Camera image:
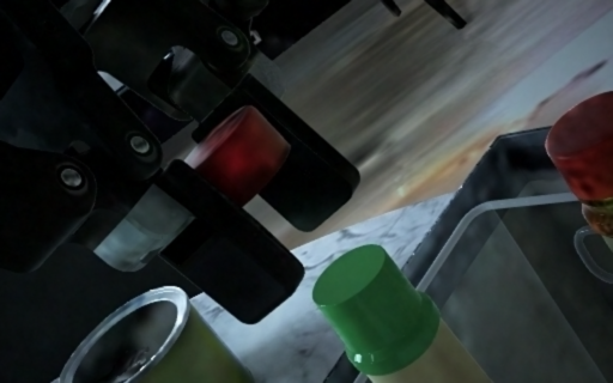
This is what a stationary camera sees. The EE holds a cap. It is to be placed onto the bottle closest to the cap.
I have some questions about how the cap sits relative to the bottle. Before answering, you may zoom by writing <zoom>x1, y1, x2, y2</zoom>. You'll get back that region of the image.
<zoom>120, 33, 470, 383</zoom>
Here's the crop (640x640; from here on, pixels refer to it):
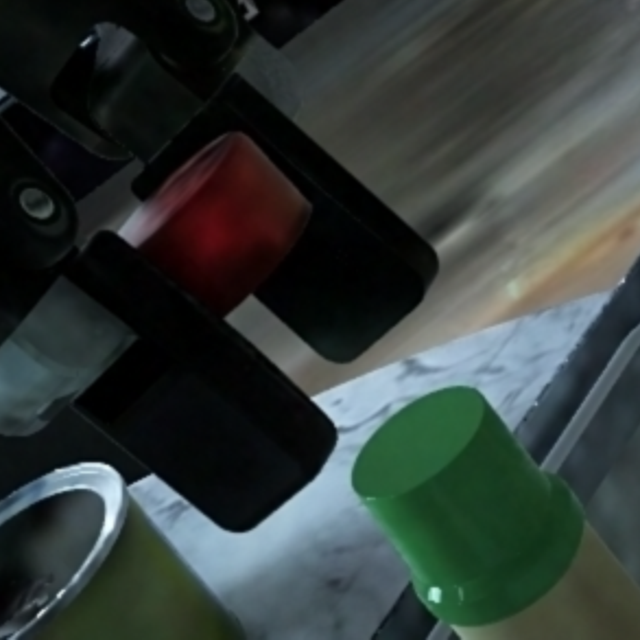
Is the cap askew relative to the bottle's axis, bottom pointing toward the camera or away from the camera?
Toward
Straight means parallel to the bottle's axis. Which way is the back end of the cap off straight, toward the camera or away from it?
Away from the camera, by 8.7°.
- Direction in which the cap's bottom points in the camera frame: [0.68, 0.69, 0.25]
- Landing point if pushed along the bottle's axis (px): (406,492)
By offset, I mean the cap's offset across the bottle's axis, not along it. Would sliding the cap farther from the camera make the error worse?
No
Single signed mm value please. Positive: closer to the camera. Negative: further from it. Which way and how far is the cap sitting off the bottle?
10
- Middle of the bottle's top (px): (416,440)
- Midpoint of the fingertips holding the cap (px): (344,396)
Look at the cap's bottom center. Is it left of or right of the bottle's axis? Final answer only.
Left
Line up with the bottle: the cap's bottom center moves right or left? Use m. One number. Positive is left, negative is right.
-0.005
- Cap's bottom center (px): (239,274)
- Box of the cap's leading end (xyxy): [167, 202, 312, 347]
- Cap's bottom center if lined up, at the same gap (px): (255,227)
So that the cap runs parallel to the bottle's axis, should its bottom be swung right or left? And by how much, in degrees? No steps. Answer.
Left, 7.3 deg
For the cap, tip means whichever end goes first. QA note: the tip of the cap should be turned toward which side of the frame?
Left
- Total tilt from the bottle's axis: 11.3 deg
